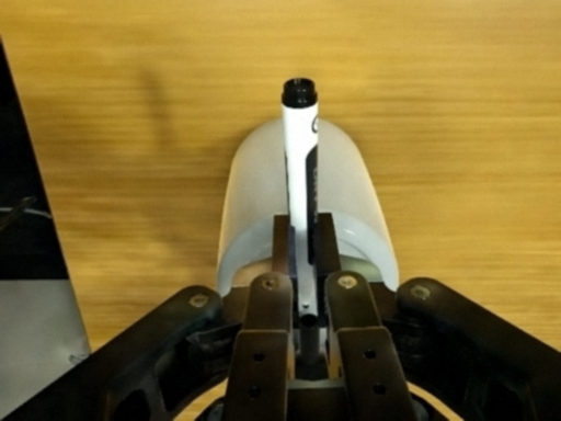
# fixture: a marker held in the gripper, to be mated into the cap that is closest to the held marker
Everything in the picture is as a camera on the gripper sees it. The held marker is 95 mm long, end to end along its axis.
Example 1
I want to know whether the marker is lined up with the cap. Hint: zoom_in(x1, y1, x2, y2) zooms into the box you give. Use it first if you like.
zoom_in(240, 240, 410, 410)
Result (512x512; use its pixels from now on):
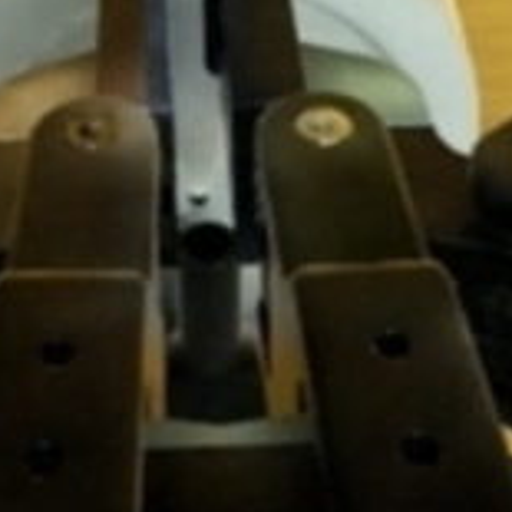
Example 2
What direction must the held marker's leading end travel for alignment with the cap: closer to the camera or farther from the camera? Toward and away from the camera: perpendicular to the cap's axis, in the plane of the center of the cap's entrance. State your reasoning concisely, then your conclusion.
Leading end at (198, 206), cap at (207, 242)
Gap along the axis ≈ 13.9 mm
Pushed straight in, it lands at (201, 282)
Its miss has a component of 39.8 px closer to the camera
Scale that way ≈ 4.94 px/mm
Offset = 39.8 / 4.94 = 8.1 mm
Answer: farther
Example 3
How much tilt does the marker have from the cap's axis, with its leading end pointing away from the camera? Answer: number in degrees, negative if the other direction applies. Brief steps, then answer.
Leading end at (198, 206)
30 mm back along its center line: (193, 43)
If it were straight, that would be at (190, 20)
The difference has a component of 20.3 px closer to the camera
At about 4.51 px/mm, that's 20.3 / 4.51 = 4.5 mm
Its tail end leans asin(4.5 / 30) = 9° that way, so its leading end points farther from the camera
Answer: 9
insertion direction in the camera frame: [0.06, 0.88, 0.48]
